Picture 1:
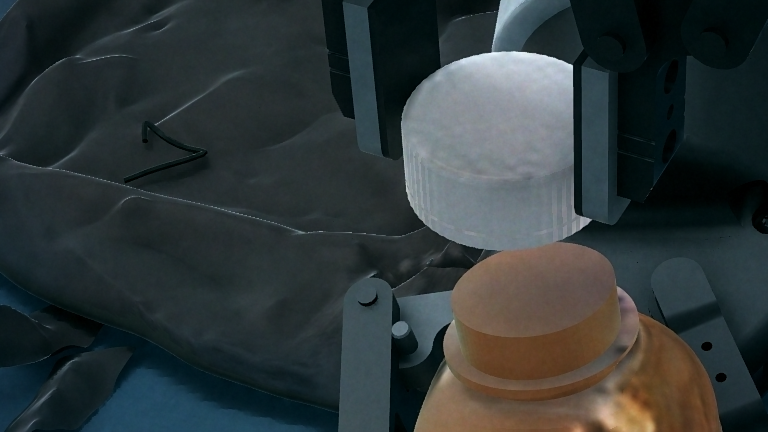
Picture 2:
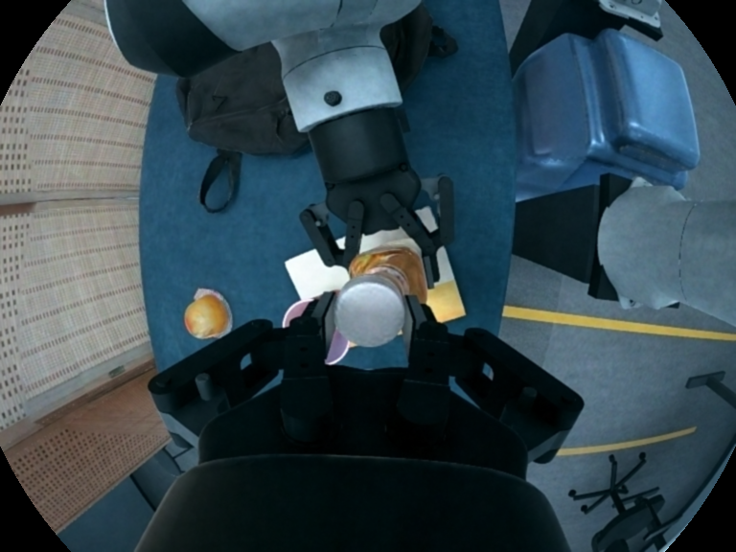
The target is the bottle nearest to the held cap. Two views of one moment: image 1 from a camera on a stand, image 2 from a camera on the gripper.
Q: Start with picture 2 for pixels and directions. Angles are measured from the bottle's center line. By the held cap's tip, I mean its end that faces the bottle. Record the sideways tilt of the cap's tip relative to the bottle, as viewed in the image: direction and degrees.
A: Left, 11°
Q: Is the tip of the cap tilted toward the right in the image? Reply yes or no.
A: no
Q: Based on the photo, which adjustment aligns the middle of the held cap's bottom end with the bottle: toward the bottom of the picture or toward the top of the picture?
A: down
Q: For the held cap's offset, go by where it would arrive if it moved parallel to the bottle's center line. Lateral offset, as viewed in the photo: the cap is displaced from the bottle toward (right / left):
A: Left
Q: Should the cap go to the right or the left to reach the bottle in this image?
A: The right
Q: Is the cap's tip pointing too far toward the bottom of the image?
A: No
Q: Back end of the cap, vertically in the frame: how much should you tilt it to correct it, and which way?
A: 6°, up
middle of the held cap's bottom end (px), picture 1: (508, 182)
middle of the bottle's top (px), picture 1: (532, 288)
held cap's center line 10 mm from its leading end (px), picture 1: (506, 141)
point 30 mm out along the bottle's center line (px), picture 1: (507, 156)
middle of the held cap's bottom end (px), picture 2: (369, 304)
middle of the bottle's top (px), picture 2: (379, 297)
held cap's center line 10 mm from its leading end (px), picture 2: (369, 311)
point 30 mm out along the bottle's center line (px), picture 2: (370, 311)
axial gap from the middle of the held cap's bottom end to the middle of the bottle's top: 23.0 mm
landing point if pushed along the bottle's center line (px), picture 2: (376, 295)
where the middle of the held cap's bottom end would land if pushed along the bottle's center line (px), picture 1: (527, 282)
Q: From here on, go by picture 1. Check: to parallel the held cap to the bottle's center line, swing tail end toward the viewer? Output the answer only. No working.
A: no
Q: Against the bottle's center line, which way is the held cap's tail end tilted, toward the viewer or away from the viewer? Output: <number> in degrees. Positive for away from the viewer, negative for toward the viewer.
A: -11
